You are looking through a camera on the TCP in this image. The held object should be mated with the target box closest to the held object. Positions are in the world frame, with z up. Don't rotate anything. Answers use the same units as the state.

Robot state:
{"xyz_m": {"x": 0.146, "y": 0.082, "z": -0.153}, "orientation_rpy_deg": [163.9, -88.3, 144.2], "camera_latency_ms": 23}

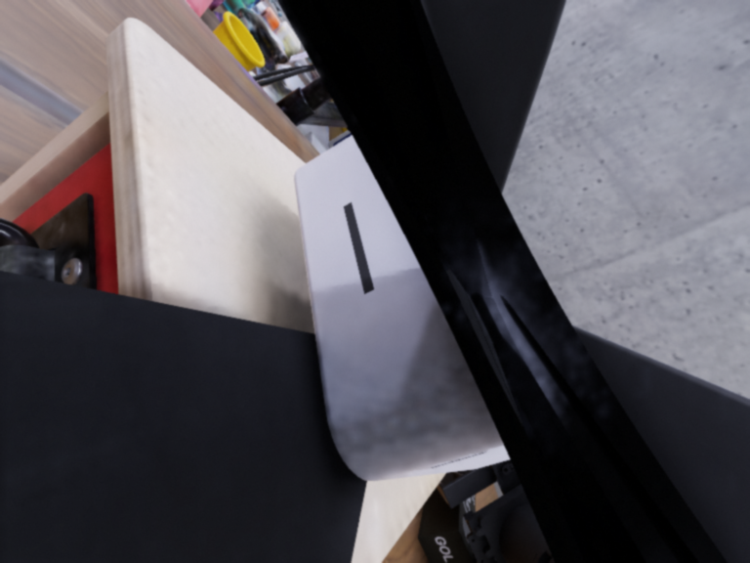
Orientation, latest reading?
[163.9, -88.3, 144.2]
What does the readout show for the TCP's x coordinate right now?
0.146 m
